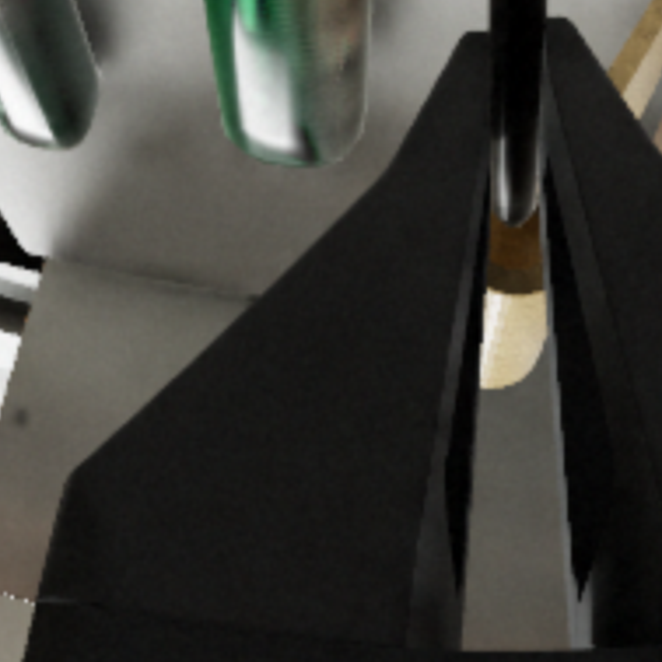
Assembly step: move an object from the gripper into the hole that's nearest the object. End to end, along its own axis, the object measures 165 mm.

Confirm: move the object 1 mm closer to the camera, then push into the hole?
No. Swing the object's back end 7 deg right and 9 deg closer to the camera, pivoting on its leading end. Then make that move, and slide it straight in.
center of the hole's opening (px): (515,238)
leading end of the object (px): (512,223)
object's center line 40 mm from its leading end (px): (517,10)
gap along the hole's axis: 2 mm
